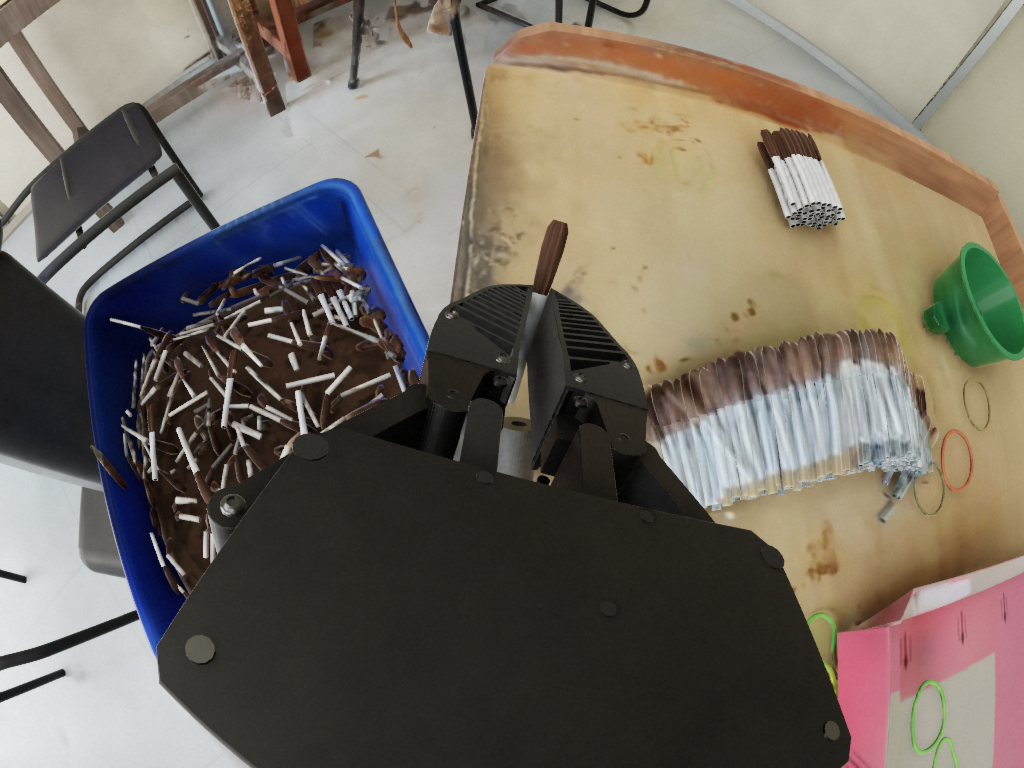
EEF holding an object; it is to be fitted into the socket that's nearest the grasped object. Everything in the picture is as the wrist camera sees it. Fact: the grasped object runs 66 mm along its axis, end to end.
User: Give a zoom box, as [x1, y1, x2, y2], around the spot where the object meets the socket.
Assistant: [400, 280, 550, 430]
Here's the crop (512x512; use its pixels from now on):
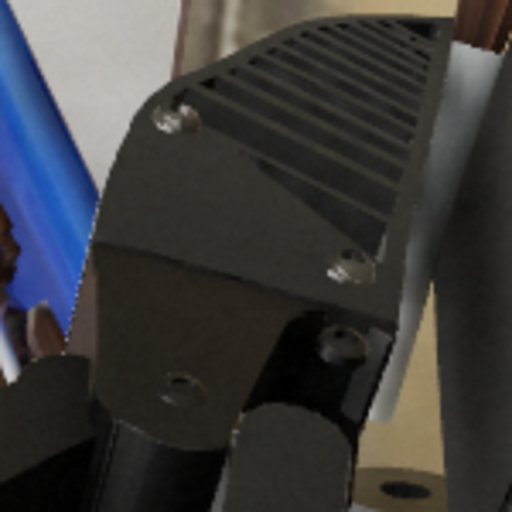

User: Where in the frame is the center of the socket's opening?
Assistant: [405, 490]

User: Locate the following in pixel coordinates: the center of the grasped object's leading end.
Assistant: [371, 414]

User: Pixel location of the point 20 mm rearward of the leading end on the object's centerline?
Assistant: [422, 234]

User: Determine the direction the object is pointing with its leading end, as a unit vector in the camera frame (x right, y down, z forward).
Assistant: [-0.26, 0.93, 0.24]

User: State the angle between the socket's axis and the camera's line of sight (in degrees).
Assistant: 72 deg

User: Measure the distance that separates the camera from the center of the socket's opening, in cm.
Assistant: 18.3 cm

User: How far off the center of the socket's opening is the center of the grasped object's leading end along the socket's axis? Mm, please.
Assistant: 9 mm

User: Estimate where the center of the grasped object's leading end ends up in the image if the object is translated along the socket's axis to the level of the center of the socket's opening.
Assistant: [361, 495]

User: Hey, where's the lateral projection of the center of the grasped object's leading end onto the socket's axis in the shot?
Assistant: [415, 411]

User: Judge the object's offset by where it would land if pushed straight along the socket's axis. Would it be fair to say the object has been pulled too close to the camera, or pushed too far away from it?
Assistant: pulled

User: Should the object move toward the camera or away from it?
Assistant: away

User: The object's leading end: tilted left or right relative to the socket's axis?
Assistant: left

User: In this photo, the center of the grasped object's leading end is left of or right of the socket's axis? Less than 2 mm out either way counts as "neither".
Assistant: left

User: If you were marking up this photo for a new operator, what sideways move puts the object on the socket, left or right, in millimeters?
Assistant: Right, 5 mm
